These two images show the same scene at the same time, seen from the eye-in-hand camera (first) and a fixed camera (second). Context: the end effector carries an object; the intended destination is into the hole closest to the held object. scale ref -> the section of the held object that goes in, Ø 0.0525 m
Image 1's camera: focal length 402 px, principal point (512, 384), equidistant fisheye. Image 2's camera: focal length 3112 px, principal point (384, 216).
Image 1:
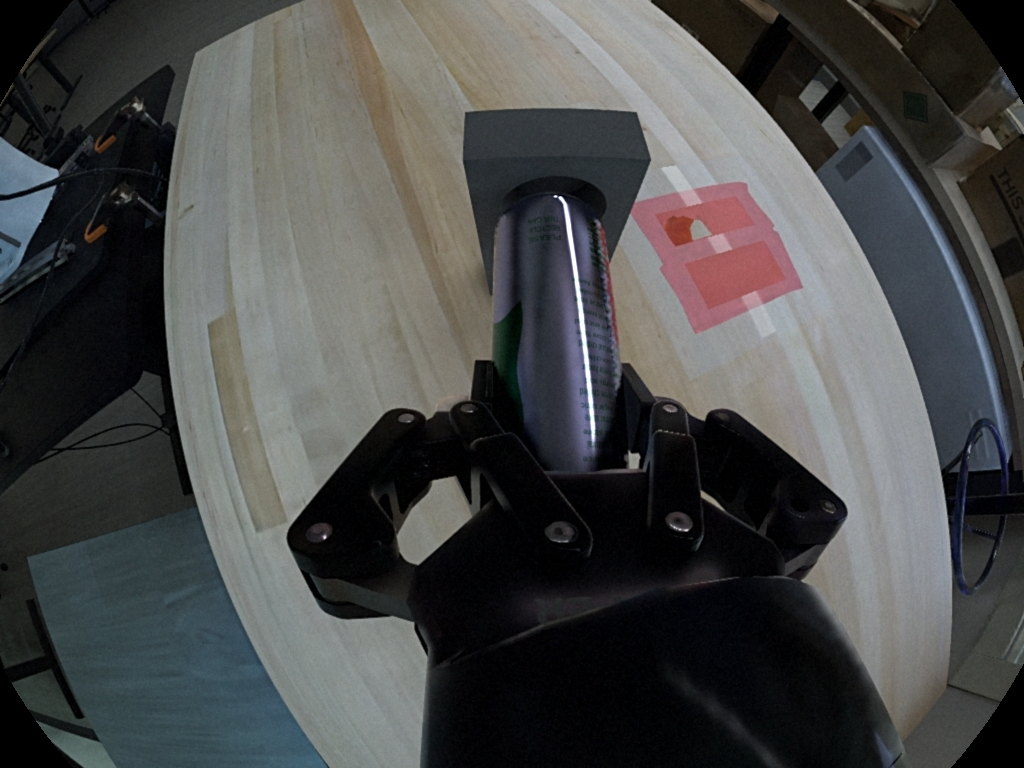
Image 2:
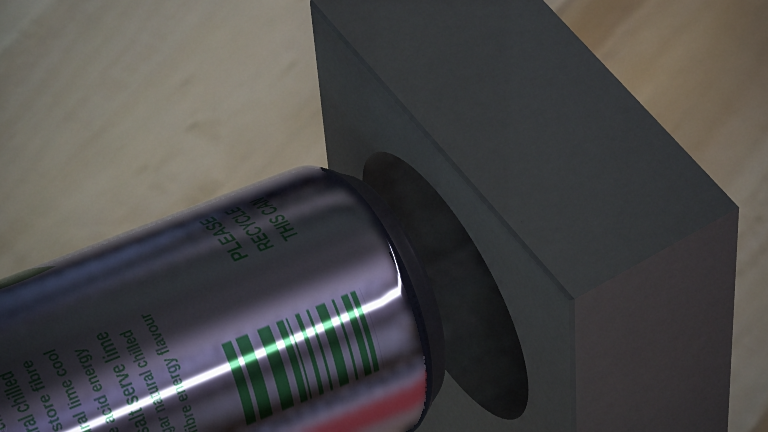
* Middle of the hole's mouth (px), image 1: (553, 209)
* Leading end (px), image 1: (548, 222)
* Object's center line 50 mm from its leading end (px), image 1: (553, 309)
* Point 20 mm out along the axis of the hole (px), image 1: (556, 242)
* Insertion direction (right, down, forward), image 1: [-0.03, -0.98, 0.19]
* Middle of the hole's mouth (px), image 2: (443, 286)
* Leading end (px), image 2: (383, 289)
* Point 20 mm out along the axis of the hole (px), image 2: (350, 337)
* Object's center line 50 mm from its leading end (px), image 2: (137, 387)
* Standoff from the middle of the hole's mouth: 11 mm
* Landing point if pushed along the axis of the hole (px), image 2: (431, 262)
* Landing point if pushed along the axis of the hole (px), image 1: (547, 205)
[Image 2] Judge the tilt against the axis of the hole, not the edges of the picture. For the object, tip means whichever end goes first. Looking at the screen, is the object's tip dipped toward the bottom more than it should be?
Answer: Yes
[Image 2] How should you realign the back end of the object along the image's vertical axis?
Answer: Tilt it down
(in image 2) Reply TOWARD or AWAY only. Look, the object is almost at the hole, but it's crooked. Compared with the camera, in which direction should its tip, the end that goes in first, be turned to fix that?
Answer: TOWARD
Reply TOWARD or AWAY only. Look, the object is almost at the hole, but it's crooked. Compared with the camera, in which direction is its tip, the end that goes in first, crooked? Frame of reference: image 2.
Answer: AWAY
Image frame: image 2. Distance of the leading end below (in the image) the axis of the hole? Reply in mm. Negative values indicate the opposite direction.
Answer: -5
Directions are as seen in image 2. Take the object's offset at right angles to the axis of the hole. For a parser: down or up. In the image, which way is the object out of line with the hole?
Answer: up
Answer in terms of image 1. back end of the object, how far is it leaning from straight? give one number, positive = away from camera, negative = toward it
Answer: -8.6°
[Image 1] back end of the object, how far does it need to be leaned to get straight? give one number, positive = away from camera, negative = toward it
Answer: +8.6°
